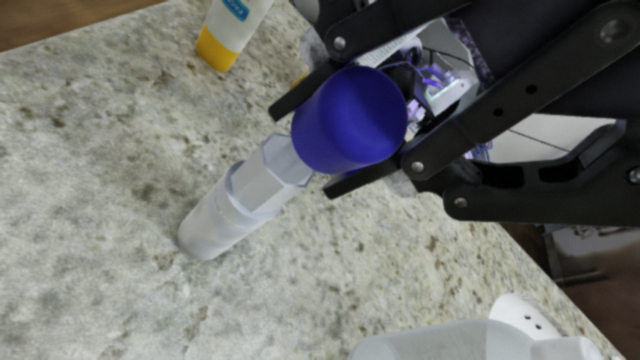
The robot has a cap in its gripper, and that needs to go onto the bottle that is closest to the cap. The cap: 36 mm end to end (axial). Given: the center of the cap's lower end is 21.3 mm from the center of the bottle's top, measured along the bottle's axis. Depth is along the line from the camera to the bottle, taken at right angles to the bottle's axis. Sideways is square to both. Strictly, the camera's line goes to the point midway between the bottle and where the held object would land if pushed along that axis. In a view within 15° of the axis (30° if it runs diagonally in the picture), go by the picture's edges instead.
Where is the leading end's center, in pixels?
[329, 134]
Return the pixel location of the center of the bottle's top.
[289, 159]
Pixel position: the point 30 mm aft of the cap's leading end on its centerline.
[364, 114]
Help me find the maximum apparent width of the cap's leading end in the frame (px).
82 px
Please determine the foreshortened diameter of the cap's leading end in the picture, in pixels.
72 px
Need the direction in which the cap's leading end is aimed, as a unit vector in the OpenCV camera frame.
[-0.38, 0.09, 0.92]
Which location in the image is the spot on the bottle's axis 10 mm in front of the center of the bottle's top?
[301, 148]
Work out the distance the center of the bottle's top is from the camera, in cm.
14.7 cm
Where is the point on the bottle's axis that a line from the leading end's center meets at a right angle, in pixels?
[316, 135]
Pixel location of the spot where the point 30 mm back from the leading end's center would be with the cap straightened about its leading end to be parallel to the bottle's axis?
[379, 92]
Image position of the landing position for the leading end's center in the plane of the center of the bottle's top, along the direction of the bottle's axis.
[302, 157]
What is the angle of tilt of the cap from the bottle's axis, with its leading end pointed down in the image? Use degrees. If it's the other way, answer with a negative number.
-4.7
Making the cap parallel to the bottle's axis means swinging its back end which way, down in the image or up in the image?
up
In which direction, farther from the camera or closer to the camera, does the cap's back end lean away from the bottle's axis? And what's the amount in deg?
closer, 27.0°
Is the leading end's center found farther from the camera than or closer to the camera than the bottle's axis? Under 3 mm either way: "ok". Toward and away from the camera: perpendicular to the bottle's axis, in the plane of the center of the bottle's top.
farther
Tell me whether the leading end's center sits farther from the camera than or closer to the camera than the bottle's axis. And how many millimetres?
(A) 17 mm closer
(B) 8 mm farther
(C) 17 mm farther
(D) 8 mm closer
B
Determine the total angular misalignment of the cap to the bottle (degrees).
27.3°
